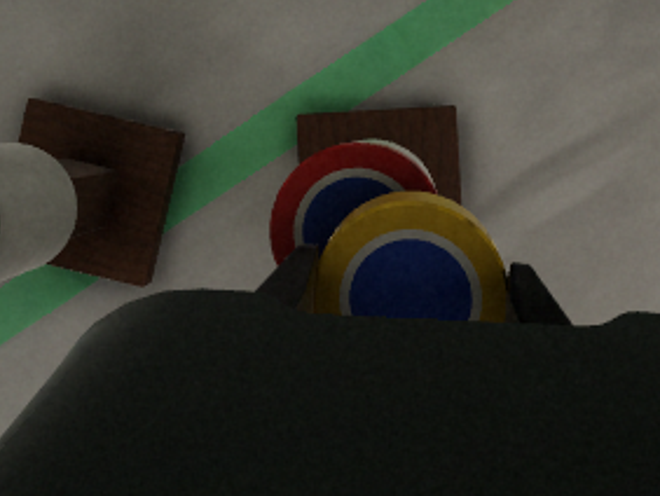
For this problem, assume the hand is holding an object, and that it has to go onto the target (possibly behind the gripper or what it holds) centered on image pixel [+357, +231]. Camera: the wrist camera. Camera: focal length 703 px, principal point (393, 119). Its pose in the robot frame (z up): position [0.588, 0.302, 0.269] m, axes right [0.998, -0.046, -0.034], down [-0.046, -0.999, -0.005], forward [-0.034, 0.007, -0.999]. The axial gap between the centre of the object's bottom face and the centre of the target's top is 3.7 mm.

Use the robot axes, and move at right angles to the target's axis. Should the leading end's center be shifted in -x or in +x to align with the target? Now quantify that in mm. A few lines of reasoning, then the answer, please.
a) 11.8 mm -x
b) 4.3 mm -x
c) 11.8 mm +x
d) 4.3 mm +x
Move right ≈ -12.3 mm, along [1.00, -0.05, 0.00]
Move down in the image ≈ -10.2 mm, along [-0.05, -1.00, 0.00]
x: -12.3 × 1.0 + -10.2 × -0.05 = -11.8 mm
Answer: a

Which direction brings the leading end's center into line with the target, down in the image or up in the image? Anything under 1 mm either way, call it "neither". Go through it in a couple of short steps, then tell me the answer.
Leading end at (411, 280), target at (357, 231)
Gap along the axis ≈ 3.7 mm
Pushed straight on, it lands at (411, 276)
Its miss has a component of 44.7 px down in the image
Scale that way ≈ 4.4 px/mm
Offset = 44.7 / 4.4 = 10.2 mm
Answer: Up

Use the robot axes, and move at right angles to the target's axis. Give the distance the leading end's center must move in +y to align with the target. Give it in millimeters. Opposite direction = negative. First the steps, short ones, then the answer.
Move right ≈ -12.3 mm, along [1.00, -0.05, 0.00]
Move down in the image ≈ -10.2 mm, along [-0.05, -1.00, 0.00]
y: -12.3 × -0.05 + -10.2 × -1.0 = 10.8 mm
Answer: 10.8

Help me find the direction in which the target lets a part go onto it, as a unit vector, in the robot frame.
[0.00, 0.00, -1.00]

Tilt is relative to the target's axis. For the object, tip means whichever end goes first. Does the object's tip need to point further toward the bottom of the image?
Yes

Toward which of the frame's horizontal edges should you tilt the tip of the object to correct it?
Toward the bottom edge

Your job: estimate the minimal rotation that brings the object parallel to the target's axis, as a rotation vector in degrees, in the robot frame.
[-4, 0, 0]

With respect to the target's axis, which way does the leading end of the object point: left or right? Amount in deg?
0°

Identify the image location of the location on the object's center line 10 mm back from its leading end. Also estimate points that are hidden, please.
(410, 294)

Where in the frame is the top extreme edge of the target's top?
(357, 142)

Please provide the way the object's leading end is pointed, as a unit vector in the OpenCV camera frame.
[0.03, -0.07, 1.00]

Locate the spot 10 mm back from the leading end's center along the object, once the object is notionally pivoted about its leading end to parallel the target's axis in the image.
(410, 291)

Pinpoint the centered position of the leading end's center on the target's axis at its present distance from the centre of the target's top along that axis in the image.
(355, 234)
